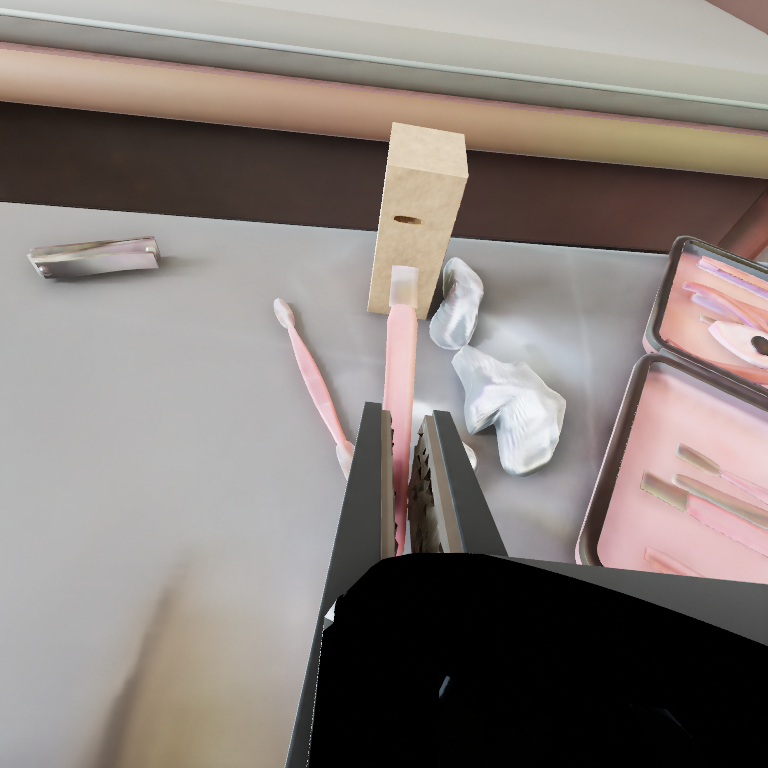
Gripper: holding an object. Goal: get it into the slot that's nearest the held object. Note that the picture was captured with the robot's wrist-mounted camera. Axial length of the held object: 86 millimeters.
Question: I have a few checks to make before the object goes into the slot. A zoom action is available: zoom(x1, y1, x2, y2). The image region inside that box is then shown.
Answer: zoom(350, 180, 520, 350)
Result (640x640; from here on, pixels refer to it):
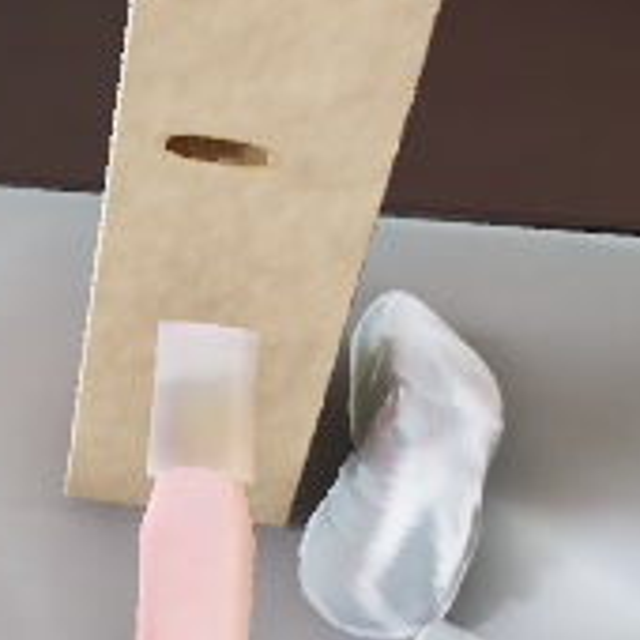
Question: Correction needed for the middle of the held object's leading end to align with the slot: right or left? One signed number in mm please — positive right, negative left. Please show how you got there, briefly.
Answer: Leading end at (208,329), slot at (218,151)
Gap along the axis ≈ 21.6 mm
Pushed straight in, it lands at (217,181)
Its miss has a component of 0.0 px left
Scale that way ≈ 10.95 px/mm
Offset = 0.0 / 10.95 = 0.0 mm
=> 0.0
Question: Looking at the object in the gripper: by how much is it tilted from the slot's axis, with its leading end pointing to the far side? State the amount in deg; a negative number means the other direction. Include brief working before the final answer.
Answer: Leading end at (208,329)
20 mm back along its center line: (197,538)
If it were straight, that would be at (198,495)
The difference has a component of 49.5 px to the far side
At about 9.33 px/mm, that's 49.5 / 9.33 = 5.3 mm
Its tail end leans asin(5.3 / 20) = 15° that way, so its leading end points to the near side
=> -15
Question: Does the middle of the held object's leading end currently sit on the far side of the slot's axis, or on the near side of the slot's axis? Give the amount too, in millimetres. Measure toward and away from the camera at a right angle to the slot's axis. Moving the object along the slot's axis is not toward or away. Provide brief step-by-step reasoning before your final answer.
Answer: Leading end at (208,329), slot at (218,151)
Gap along the axis ≈ 21.6 mm
Pushed straight in, it lands at (217,181)
Its miss has a component of 30.2 px to the far side
Scale that way ≈ 9.89 px/mm
Offset = 30.2 / 9.89 = 3.1 mm
=> 3.1 mm to the far side
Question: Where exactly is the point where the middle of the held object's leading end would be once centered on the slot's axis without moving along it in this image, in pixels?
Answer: (210,299)
